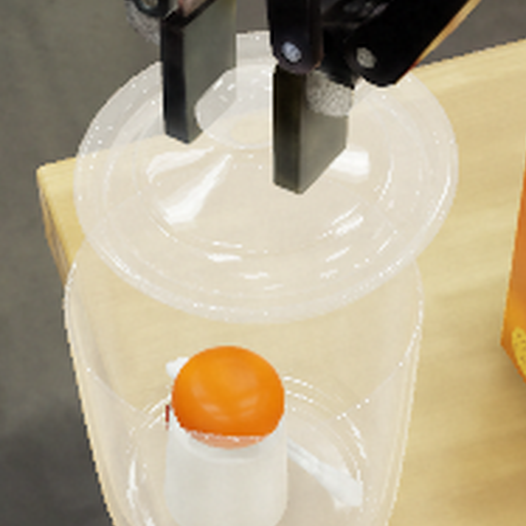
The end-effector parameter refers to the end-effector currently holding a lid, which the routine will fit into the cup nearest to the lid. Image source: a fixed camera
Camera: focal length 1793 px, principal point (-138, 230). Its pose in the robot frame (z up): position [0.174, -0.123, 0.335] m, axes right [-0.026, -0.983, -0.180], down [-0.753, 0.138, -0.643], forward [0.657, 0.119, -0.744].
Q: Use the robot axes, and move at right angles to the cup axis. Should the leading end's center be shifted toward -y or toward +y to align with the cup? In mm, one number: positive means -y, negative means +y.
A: -9.3
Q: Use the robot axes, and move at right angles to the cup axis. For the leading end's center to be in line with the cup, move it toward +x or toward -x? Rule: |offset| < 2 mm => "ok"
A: -x
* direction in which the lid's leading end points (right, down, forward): [0.24, 0.63, 0.74]
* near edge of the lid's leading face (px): (268, 326)
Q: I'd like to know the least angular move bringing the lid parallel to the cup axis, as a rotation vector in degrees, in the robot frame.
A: [4, 0, 0]
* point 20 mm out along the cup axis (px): (238, 243)
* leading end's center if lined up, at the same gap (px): (238, 254)
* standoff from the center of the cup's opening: 15.8 mm
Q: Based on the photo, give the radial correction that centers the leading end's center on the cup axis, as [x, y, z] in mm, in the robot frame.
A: [-18.7, 9.3, 0.0]
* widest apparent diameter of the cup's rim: 347 px
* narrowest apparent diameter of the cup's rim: 264 px
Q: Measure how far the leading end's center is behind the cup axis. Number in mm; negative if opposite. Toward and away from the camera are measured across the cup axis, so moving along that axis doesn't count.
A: +19.8
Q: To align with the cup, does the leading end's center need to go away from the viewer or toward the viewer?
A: toward
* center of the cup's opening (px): (240, 293)
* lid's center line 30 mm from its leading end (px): (253, 112)
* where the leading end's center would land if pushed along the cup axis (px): (264, 233)
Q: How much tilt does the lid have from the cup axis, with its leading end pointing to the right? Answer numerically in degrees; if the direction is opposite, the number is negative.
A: +4
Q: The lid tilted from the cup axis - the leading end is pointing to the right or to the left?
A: right
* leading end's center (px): (263, 193)
